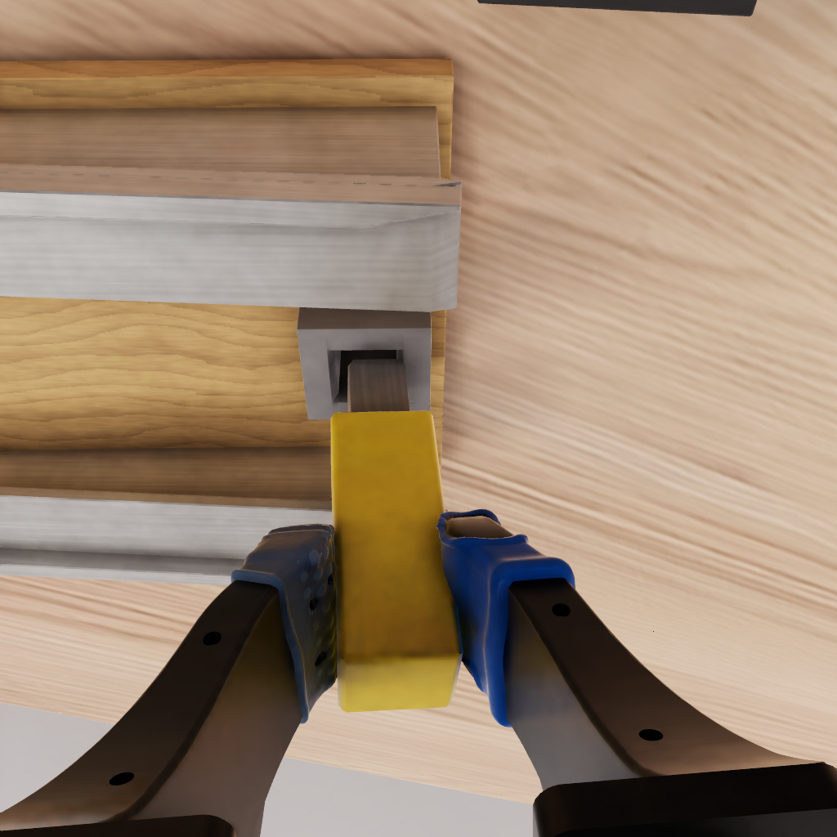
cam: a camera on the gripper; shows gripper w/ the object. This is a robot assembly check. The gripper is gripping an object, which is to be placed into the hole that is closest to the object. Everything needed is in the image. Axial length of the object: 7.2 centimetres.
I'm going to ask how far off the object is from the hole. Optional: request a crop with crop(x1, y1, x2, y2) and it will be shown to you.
crop(220, 260, 490, 530)
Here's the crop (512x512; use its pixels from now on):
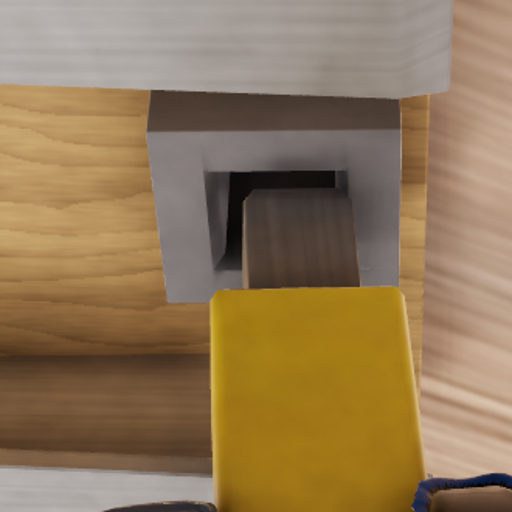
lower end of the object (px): (294, 217)
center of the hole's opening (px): (278, 221)
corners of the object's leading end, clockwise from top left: (247, 184), (344, 182), (339, 249), (246, 250)
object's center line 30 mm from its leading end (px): (310, 427)
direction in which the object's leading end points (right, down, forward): [-0.09, -0.75, 0.66]
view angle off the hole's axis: 45°
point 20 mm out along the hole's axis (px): (274, 353)
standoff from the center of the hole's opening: 1.4 mm
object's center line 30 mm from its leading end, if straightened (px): (290, 424)
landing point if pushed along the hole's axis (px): (294, 208)
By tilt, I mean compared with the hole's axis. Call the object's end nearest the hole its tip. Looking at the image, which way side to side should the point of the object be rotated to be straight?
Right
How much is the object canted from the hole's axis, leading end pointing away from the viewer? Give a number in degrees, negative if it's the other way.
-1
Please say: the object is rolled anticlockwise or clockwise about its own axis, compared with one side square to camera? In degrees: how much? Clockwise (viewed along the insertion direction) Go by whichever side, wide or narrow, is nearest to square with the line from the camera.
clockwise, 5°
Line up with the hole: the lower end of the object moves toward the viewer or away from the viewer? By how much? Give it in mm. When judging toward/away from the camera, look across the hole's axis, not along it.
away, 2.1 mm
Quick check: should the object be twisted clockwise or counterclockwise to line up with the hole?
counterclockwise
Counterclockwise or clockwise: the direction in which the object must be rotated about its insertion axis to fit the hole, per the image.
counterclockwise
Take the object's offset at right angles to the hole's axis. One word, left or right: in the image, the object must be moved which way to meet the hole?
left
